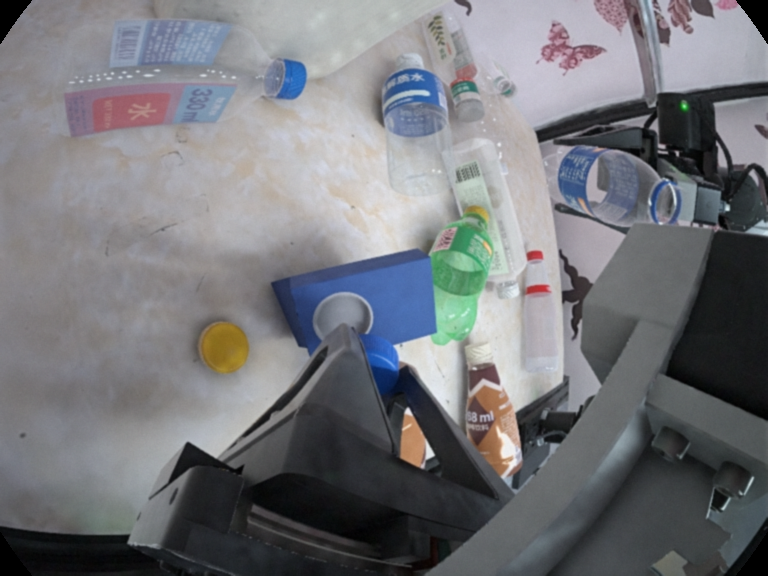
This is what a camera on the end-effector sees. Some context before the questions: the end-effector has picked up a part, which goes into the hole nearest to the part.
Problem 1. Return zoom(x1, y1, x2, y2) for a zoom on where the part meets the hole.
zoom(280, 250, 430, 400)
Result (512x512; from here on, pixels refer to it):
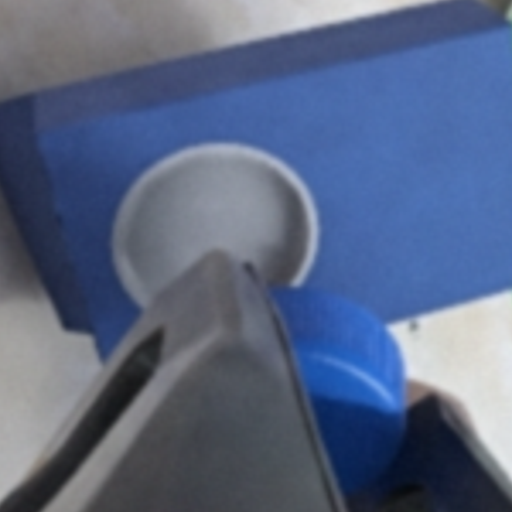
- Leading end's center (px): (292,375)
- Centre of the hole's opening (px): (216,241)
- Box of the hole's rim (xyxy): [120, 152, 309, 324]
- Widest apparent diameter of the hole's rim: 190 px
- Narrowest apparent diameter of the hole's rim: 169 px
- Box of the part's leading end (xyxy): [180, 285, 405, 454]
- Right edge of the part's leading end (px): (403,356)
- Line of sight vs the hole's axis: 27°
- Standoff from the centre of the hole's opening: 35.4 mm
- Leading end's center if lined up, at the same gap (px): (257,360)
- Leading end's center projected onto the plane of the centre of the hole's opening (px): (245,255)
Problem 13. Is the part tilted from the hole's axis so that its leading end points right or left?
Right
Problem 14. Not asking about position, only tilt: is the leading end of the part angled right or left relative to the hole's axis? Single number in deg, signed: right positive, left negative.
17
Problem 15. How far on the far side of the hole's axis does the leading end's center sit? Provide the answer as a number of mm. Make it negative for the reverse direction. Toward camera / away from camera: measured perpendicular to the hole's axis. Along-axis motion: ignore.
4.2
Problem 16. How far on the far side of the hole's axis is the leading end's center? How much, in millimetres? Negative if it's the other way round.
4.2
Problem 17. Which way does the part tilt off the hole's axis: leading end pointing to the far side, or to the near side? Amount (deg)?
Near side, 3°
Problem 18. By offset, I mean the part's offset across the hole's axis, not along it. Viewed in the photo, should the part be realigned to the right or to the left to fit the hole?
Left
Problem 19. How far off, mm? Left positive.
-3.7 mm
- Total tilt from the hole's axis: 17°
